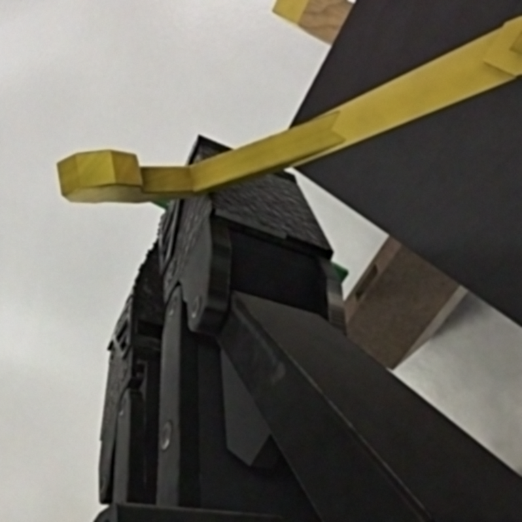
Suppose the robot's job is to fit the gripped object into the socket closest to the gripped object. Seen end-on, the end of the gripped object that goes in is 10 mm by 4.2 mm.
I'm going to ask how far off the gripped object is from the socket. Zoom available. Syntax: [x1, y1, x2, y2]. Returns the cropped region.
[300, 250, 400, 350]
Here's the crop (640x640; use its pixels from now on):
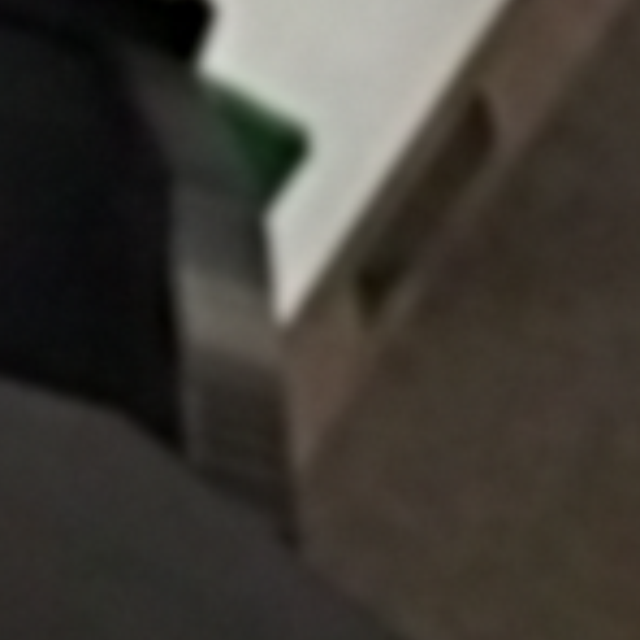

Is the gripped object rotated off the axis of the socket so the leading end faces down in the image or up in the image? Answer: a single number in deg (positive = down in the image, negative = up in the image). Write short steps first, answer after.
Leading end at [271, 204]
10 mm back along its center line: [121, 126]
If it were straight, that would be at [121, 124]
The difference has a component of 2.0 px down in the image
At about 17.37 px/mm, that's 2.0 / 17.37 = 0.1 mm
Its back end leans asin(0.1 / 10) = 1° that way, so its leading end points up in the image
So: -1

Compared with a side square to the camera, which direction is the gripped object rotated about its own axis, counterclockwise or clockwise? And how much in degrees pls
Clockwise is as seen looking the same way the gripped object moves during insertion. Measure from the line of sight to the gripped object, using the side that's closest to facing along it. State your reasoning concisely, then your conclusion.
Across its leading end, its midline runs from [226, 269] to [316, 138]
Square to the camera, that would run from [231, 280] to [311, 127]
So it's rolled about 24° clockwise
So: Clockwise, 24 degrees

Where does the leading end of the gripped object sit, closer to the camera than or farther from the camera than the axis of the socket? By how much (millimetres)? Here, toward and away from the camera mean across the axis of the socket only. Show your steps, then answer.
Leading end at [271, 204], socket at [422, 209]
Gap along the axis ≈ 6.5 mm
Pushed straight in, it lands at [366, 255]
Its miss has a component of 27.1 px farther from the camera
Scale that way ≈ 5.32 px/mm
Offset = 27.1 / 5.32 = 5.1 mm
So: Farther, 5.1 mm
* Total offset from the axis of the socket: 6.4 mm
